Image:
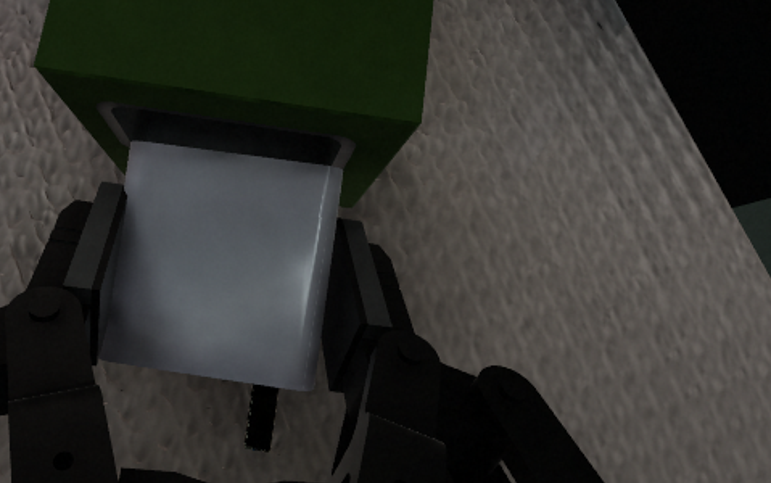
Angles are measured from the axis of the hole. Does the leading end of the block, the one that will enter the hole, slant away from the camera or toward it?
toward

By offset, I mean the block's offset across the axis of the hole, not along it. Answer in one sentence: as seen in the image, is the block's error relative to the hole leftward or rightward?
Its error is rightward.
